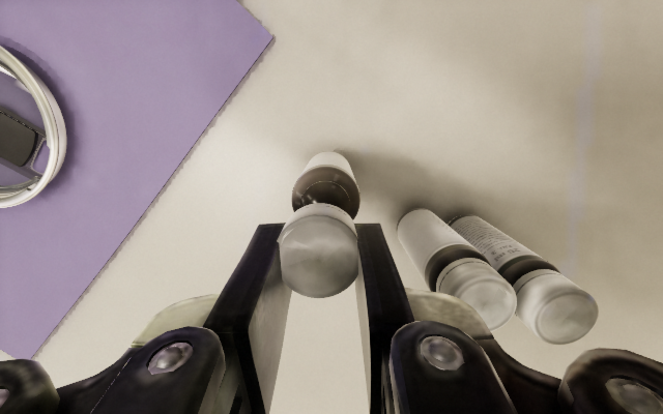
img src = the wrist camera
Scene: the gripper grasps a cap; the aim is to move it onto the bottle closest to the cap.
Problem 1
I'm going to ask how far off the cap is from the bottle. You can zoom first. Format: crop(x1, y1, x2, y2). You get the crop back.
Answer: crop(270, 160, 410, 300)
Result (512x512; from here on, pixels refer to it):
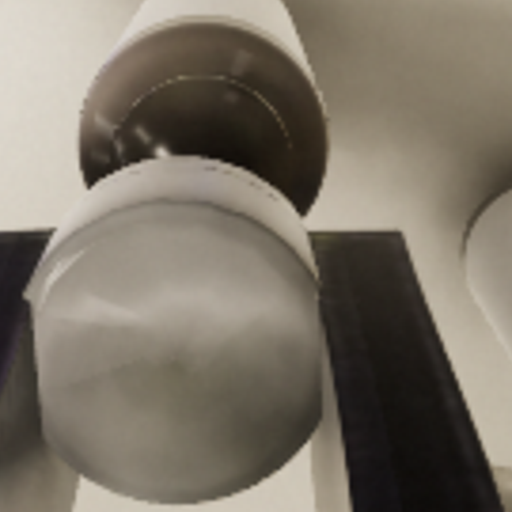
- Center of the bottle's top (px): (200, 176)
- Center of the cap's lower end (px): (183, 292)
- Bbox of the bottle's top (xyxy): [107, 84, 294, 264]
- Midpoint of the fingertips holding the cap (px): (186, 347)
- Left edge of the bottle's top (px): (106, 166)
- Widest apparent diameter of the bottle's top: 187 px
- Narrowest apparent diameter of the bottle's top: 178 px
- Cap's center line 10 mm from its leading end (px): (177, 341)
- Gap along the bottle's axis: 12 mm
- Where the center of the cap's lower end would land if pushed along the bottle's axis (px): (189, 238)
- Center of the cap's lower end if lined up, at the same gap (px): (196, 223)

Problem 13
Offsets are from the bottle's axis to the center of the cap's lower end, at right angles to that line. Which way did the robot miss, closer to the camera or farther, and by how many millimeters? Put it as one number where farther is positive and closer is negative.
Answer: +6 mm

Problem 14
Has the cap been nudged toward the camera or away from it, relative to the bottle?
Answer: Away from it

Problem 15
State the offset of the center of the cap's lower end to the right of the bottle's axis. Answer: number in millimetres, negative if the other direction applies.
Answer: 0
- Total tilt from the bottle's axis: 3°
